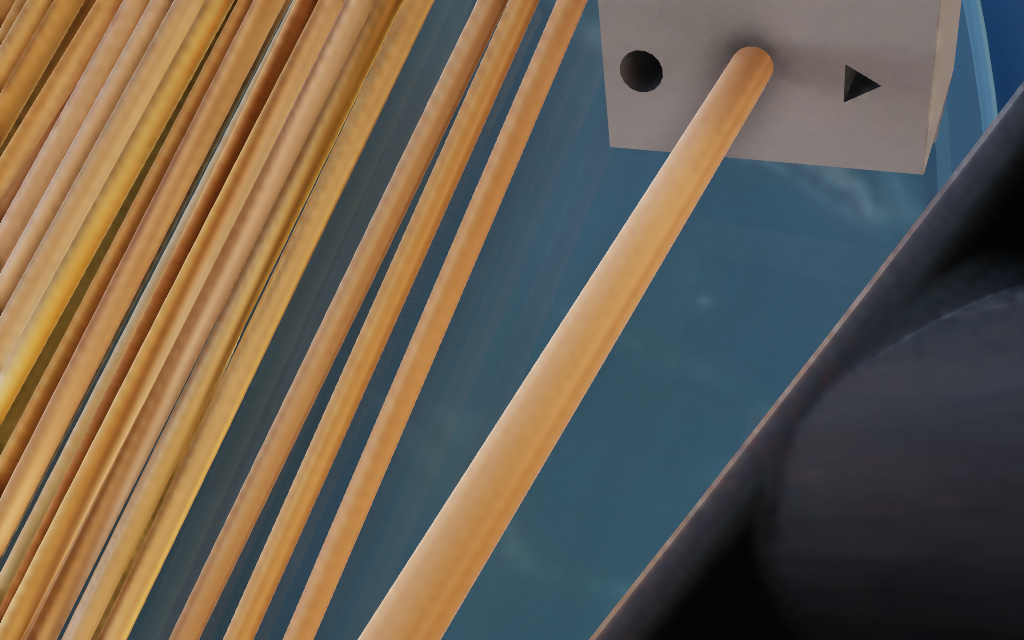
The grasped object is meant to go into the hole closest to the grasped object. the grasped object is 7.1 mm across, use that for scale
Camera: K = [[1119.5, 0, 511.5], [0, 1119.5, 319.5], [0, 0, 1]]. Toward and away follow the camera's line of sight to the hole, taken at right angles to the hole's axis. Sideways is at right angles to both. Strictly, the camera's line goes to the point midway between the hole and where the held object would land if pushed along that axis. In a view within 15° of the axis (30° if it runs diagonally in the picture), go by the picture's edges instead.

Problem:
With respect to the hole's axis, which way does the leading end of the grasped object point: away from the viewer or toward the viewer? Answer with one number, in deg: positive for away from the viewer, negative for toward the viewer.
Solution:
-0.6

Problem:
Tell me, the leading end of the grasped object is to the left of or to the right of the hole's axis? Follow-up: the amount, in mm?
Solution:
0.1 mm right

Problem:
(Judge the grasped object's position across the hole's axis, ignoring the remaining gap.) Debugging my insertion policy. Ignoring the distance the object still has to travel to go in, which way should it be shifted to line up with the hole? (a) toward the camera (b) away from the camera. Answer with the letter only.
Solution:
b

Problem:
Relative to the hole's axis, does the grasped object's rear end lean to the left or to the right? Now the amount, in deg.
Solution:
0.5° left

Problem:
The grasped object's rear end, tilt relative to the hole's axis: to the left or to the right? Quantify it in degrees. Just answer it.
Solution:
0.5° left

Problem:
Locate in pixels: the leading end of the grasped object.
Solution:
(752, 65)

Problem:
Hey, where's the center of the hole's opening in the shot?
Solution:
(744, 77)

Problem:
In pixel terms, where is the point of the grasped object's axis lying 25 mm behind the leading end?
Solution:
(710, 134)

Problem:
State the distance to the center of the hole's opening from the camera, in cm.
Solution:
20.1 cm

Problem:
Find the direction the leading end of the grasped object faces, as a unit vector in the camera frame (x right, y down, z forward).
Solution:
[0.41, -0.58, 0.70]

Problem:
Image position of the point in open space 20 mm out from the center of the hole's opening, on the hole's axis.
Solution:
(713, 131)

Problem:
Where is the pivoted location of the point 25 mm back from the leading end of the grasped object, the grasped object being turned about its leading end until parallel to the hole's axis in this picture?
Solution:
(712, 133)

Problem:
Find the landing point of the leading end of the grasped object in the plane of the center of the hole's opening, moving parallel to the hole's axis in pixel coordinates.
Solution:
(756, 58)
